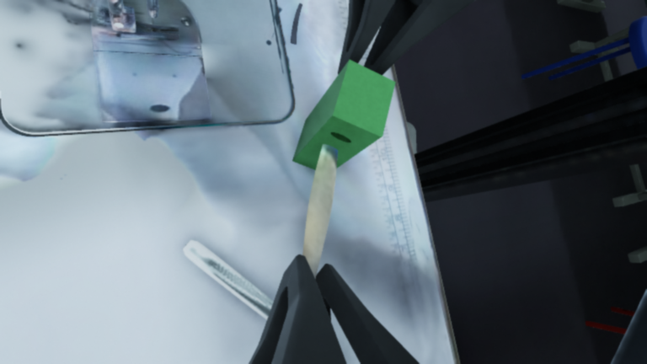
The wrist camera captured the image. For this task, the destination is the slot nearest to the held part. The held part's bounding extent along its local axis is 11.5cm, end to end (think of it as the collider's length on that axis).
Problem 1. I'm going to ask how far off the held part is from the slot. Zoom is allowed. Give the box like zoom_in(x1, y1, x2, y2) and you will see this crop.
zoom_in(260, 100, 380, 220)
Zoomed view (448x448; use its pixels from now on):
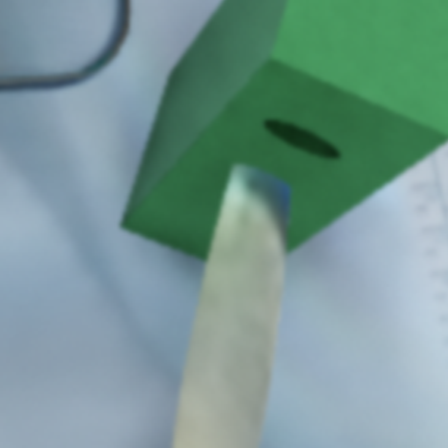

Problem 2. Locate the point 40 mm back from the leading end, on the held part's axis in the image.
[219, 422]

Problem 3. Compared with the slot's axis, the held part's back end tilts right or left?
Right

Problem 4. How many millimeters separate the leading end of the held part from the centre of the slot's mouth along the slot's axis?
10.1 mm

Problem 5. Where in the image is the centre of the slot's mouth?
[302, 139]

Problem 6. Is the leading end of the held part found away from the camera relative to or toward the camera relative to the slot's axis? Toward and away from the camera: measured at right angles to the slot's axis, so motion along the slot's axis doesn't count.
Toward

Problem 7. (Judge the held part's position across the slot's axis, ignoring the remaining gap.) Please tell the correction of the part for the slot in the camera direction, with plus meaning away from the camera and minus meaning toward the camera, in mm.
+4.1 mm

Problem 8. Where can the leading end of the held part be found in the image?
[262, 179]

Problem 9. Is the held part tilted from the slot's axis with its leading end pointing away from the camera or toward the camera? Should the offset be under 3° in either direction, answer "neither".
Away

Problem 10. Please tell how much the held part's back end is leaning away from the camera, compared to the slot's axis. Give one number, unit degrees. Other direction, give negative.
-12

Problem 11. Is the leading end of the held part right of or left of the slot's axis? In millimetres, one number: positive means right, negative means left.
-4.1

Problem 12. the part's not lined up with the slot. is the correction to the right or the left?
to the right

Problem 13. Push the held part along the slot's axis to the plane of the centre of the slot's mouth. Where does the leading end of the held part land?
[279, 120]

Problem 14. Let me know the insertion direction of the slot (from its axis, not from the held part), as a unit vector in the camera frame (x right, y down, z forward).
[0.26, -0.91, 0.31]
